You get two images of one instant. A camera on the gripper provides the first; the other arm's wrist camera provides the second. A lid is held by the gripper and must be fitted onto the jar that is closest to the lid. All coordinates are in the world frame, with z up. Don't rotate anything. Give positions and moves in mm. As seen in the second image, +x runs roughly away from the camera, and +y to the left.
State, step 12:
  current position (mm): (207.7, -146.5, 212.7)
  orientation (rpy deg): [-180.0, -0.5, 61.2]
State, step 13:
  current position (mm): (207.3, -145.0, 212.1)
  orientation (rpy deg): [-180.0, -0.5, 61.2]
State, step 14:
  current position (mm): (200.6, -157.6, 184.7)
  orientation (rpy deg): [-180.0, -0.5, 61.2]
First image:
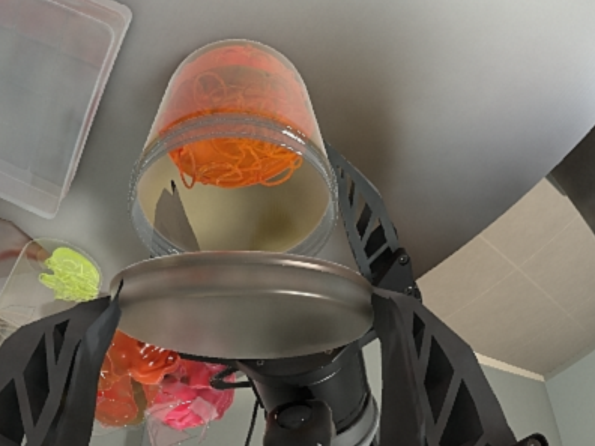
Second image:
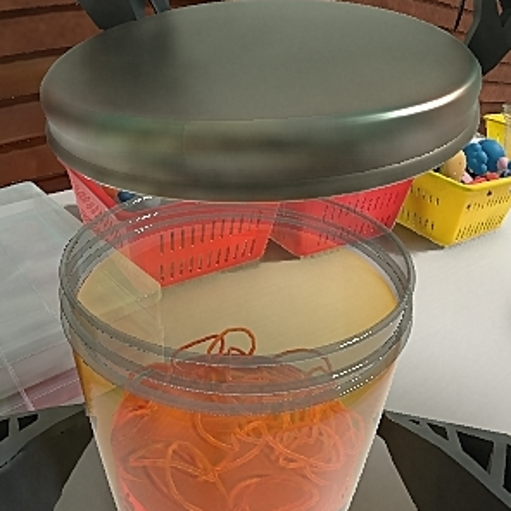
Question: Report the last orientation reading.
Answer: [-180.0, -0.5, 61.2]
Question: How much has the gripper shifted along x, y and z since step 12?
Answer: (-7.1, -11.1, -28.0)
